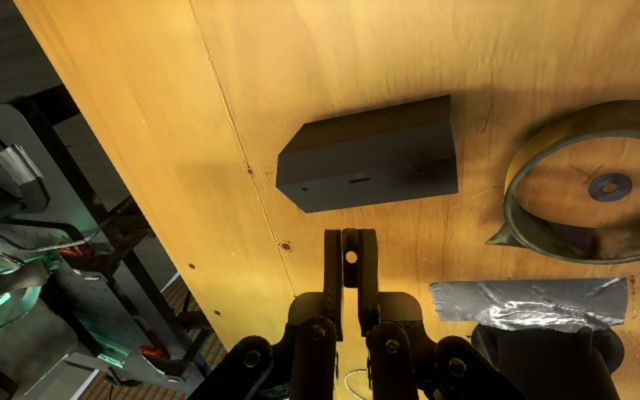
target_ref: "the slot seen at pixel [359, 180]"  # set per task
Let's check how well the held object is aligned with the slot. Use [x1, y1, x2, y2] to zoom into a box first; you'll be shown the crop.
[250, 140, 490, 380]
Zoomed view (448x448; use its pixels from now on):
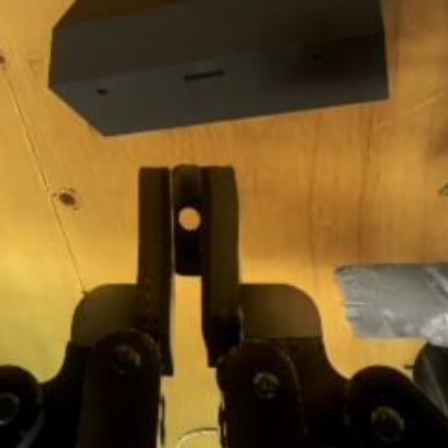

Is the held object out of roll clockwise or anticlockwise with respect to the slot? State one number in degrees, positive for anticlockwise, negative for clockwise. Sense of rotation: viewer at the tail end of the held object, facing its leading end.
-27

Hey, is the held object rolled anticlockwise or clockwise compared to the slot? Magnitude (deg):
clockwise, 27 degrees

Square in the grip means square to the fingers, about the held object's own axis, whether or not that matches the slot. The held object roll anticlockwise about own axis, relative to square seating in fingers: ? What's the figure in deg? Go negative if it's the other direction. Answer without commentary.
-10

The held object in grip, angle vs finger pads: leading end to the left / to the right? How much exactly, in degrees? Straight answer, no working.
right, 1 degree

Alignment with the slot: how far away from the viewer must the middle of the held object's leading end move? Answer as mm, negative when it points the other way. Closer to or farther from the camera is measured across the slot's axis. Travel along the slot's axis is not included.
12.9

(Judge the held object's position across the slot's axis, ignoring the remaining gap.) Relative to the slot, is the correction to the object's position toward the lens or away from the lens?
Away from the lens

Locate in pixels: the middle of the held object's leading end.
(188, 165)

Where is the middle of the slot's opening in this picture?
(203, 75)

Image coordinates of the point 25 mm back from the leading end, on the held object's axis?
(189, 272)

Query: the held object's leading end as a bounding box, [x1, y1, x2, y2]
[170, 162, 207, 167]

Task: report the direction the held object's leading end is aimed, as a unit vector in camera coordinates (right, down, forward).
[0.03, -0.91, 0.41]

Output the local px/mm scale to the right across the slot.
3.7

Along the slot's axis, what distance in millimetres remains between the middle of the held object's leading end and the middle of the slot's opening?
30.5 mm

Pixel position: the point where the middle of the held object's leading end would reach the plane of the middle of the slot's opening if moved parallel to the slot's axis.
(186, 52)
